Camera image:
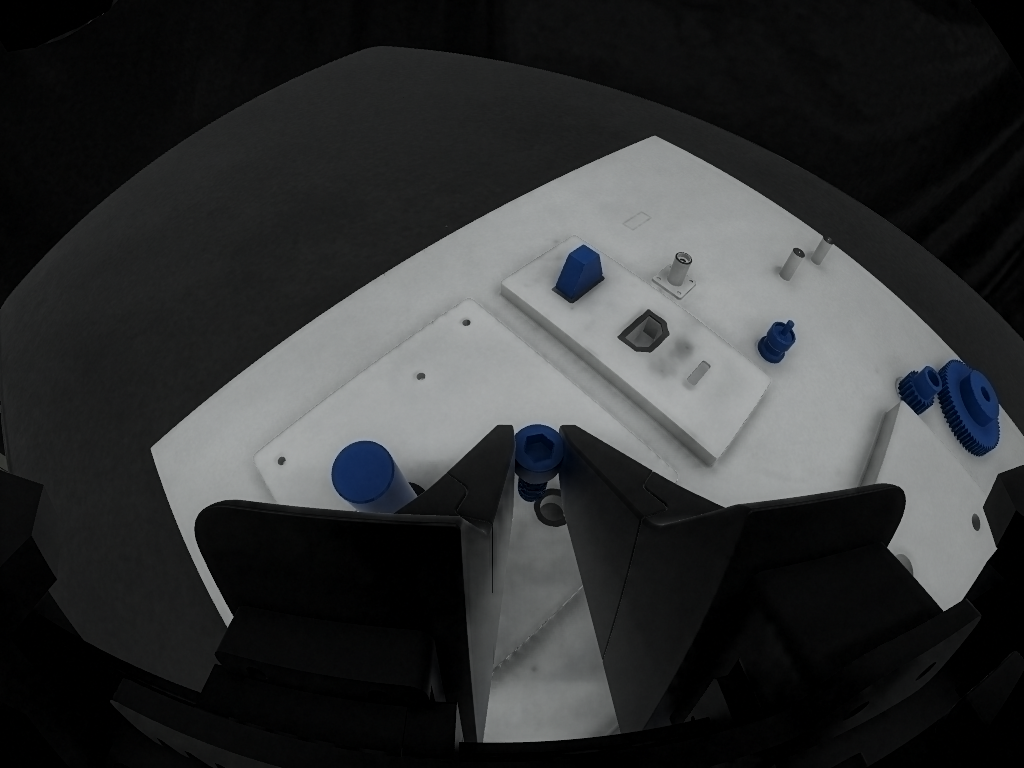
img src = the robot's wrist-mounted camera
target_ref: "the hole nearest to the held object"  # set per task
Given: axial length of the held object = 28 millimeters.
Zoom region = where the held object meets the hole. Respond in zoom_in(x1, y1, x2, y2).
zoom_in(460, 400, 590, 530)
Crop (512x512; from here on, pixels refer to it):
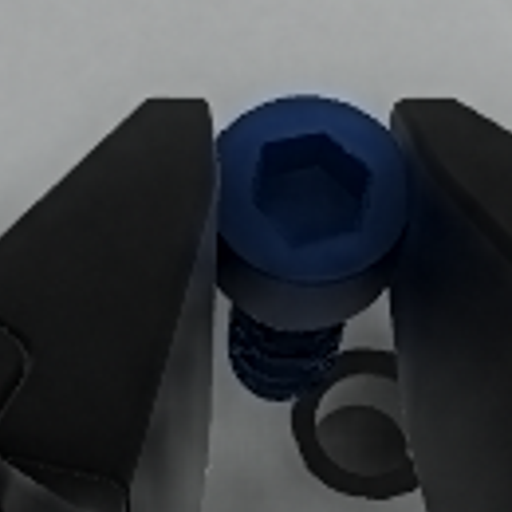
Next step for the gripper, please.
Swing the held object's rear end 3 degrees toward the camera, pivoting on its leading end. Move the held object 8.1 mm right. Then slide it straight in.
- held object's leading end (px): (281, 350)
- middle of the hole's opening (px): (369, 423)
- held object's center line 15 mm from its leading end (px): (295, 271)
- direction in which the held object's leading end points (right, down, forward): [-0.02, 0.56, 0.83]
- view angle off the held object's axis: 21 degrees
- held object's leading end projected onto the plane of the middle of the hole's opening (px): (272, 400)
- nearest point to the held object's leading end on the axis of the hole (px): (387, 375)
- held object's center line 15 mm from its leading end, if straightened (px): (293, 281)
